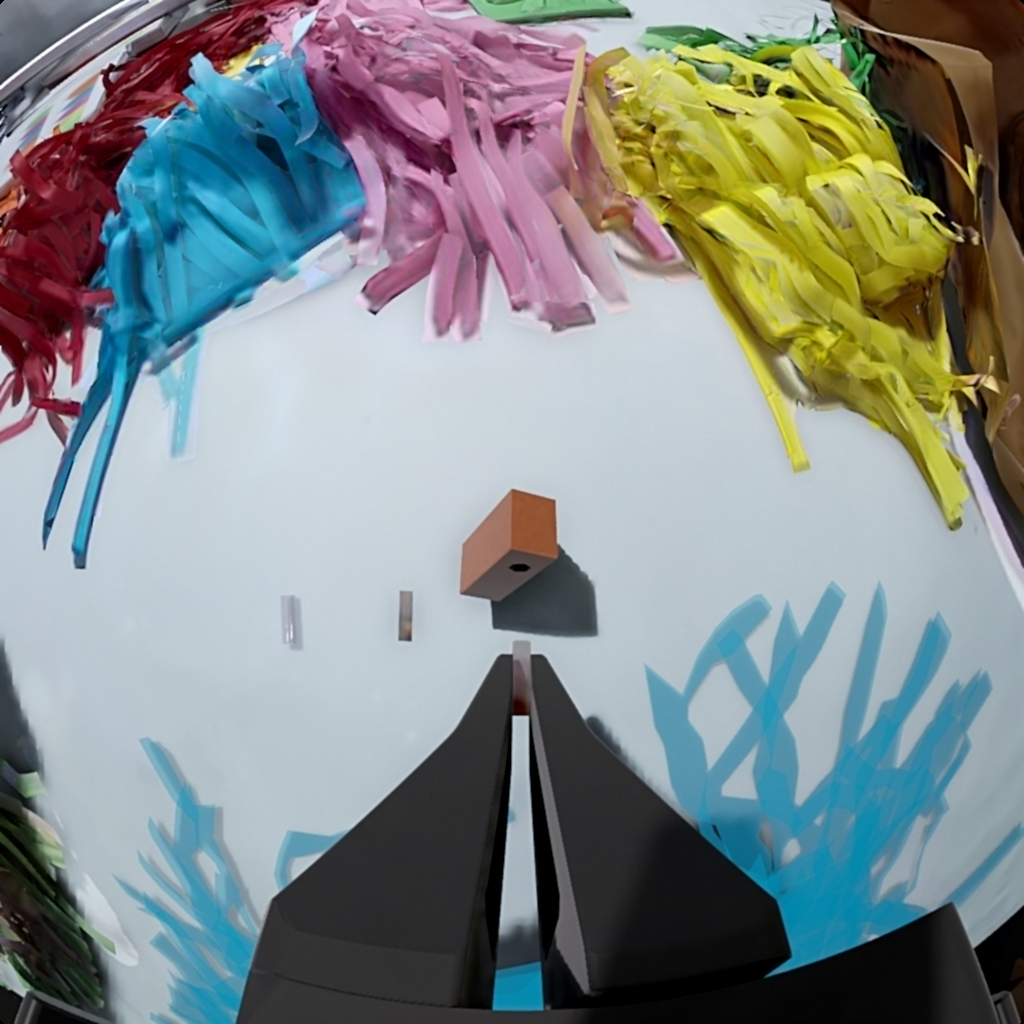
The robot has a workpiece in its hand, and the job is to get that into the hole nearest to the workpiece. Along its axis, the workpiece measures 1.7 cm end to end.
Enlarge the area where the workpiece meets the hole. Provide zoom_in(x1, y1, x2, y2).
zoom_in(420, 520, 660, 760)
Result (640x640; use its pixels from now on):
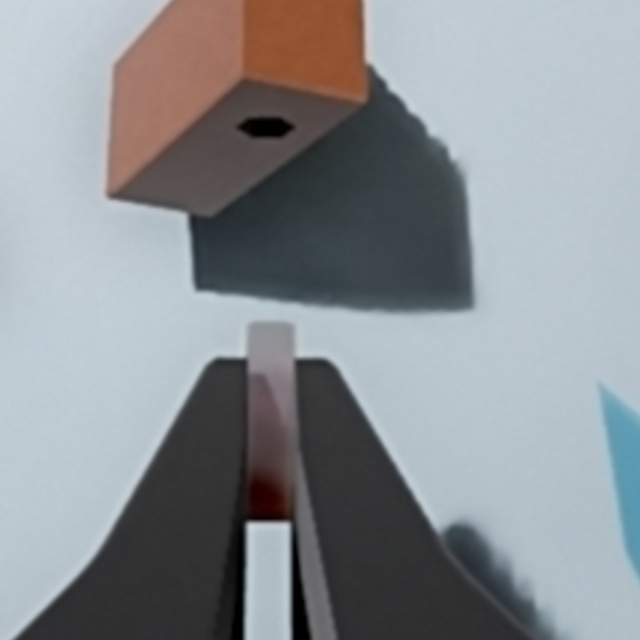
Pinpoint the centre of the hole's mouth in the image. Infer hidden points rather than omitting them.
(265, 127)
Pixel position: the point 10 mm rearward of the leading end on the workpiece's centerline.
(269, 441)
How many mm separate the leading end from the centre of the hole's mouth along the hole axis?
19 mm
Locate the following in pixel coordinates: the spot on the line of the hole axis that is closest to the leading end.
(264, 331)
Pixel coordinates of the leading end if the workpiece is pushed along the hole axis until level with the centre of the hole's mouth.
(271, 117)
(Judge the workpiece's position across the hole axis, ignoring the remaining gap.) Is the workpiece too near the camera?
Yes
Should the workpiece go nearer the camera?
No
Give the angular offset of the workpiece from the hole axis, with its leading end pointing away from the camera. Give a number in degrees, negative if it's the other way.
-6.1
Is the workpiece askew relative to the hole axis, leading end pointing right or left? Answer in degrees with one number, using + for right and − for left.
0.0
